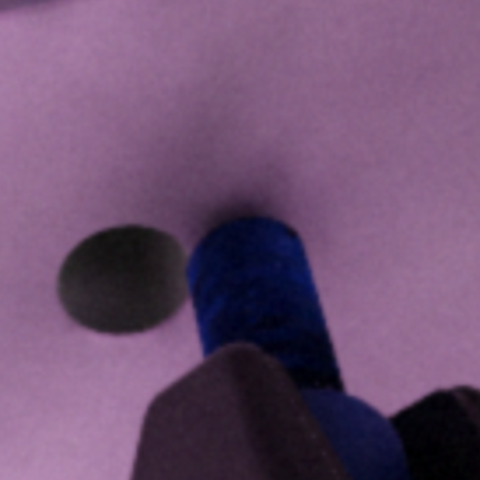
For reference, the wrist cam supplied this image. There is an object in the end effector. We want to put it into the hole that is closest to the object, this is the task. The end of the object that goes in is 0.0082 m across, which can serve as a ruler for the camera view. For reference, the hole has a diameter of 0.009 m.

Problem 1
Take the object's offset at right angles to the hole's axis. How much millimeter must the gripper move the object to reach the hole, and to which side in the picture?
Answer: 8.1 mm to the left
